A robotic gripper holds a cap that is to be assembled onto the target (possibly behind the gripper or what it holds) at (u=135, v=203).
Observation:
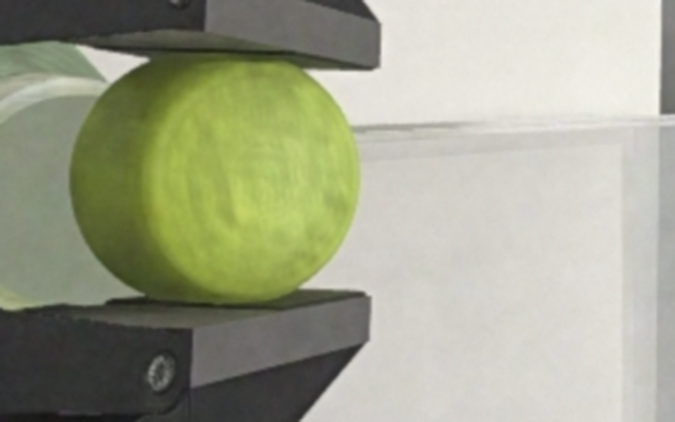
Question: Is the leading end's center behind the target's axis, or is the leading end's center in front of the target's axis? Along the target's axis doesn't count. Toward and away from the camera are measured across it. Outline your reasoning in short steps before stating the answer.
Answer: Leading end at (199, 177), target at (135, 203)
Gap along the axis ≈ 4.0 mm
Pushed straight on, it lands at (176, 176)
Its miss has a component of 38.6 px away from the viewer
Scale that way ≈ 7.75 px/mm
Offset = 38.6 / 7.75 = 5.0 mm
Answer: behind
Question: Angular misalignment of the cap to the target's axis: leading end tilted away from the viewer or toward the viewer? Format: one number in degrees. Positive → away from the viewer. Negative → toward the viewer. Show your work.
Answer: Leading end at (199, 177)
10 mm back along its center line: (255, 178)
If it were straight, that would be at (258, 180)
The difference has a component of 3.7 px toward the viewer
At about 7.25 px/mm, that's 3.7 / 7.25 = 0.5 mm
Its rear end leans asin(0.5 / 10) = 3° that way, so its leading end points away from the viewer
Answer: 3
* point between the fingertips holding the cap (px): (277, 178)
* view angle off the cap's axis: 35°
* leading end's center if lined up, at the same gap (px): (158, 205)
